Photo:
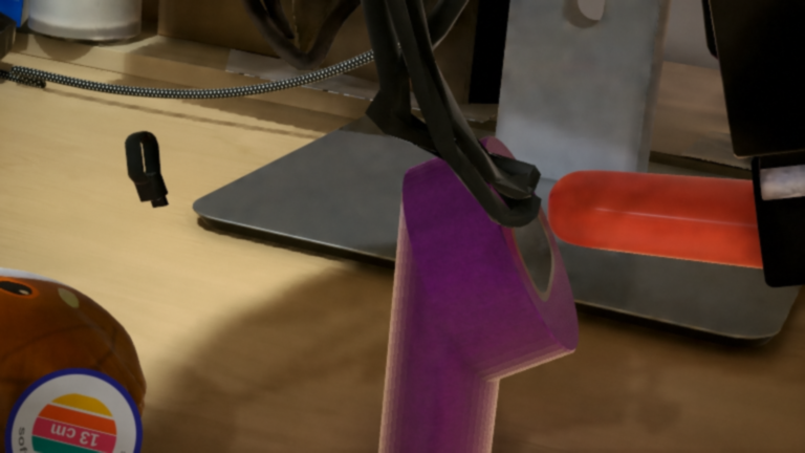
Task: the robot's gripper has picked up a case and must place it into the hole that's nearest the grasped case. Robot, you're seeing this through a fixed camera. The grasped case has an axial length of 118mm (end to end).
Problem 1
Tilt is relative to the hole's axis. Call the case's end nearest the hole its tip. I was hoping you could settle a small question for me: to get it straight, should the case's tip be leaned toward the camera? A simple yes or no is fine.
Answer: No

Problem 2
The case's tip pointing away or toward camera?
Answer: toward

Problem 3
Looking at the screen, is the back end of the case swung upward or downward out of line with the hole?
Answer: downward

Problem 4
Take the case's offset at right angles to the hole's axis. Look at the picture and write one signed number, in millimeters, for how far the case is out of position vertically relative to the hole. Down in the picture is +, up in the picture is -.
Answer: -8.9 mm

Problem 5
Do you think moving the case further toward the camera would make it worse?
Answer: No

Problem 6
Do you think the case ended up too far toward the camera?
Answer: No
